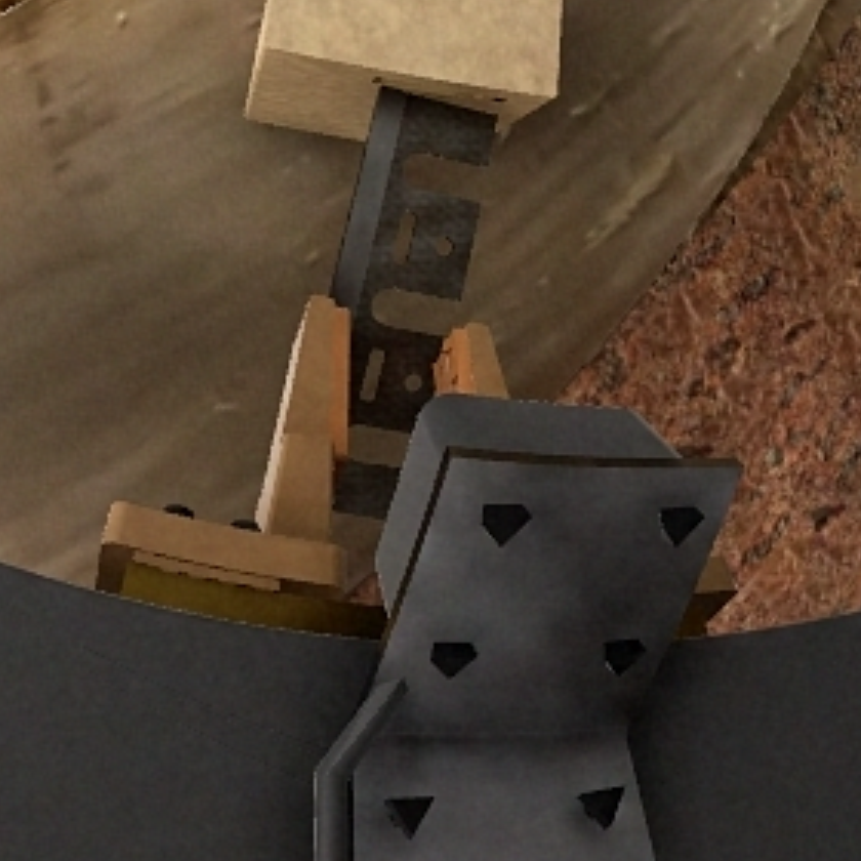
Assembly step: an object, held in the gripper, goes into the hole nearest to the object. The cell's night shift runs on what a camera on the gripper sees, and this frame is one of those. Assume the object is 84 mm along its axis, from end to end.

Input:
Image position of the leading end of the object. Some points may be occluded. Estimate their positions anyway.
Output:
(438, 101)

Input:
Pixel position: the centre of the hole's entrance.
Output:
(440, 91)

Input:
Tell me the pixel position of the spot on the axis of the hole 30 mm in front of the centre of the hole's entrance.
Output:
(422, 241)

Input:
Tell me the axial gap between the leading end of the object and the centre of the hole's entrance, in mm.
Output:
1.2 mm

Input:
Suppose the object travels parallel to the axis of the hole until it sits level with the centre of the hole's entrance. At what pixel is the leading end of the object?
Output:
(439, 95)

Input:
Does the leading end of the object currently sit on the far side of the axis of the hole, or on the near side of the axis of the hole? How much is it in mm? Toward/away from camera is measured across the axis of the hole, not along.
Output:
Hard to tell from this view: somewhere between 4.0 mm to the near side and 7.0 mm to the far side. A closer look or another angle would help.

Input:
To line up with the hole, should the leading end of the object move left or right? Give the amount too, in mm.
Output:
Right, 0.1 mm

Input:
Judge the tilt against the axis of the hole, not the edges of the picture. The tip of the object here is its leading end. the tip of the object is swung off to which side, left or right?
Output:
right

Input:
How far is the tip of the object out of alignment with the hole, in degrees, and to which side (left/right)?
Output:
5 degrees, right

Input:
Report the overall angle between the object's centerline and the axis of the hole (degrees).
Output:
5°
